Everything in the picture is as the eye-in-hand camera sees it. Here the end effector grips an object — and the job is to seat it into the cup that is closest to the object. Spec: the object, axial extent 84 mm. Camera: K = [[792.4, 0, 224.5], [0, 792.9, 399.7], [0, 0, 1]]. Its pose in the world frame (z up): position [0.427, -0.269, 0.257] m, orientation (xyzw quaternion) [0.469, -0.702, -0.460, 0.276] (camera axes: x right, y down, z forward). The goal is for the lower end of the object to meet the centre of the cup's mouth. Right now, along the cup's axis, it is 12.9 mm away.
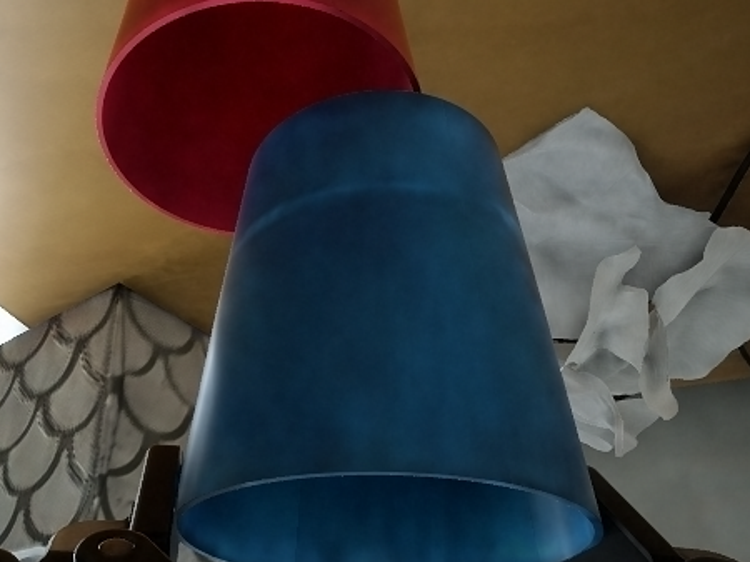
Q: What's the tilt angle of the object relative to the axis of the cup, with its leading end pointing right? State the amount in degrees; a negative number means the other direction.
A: 1
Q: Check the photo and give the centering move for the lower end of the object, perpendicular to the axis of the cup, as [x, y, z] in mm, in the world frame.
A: [10.0, 24.1, 0.0]
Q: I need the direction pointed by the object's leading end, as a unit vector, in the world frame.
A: [0.00, -0.02, -1.00]
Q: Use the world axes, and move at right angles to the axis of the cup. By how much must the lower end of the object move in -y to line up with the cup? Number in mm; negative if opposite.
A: -24
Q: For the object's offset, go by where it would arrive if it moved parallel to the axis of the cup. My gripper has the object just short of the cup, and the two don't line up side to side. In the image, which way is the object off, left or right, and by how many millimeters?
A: Right, 26 mm
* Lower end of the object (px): (371, 182)
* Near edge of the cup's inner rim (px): (246, 0)
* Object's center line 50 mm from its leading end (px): (374, 378)
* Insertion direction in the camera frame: [0.04, -0.90, 0.42]
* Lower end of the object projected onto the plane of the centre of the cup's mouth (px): (369, 139)
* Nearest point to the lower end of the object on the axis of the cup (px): (257, 181)
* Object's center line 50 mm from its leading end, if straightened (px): (379, 377)
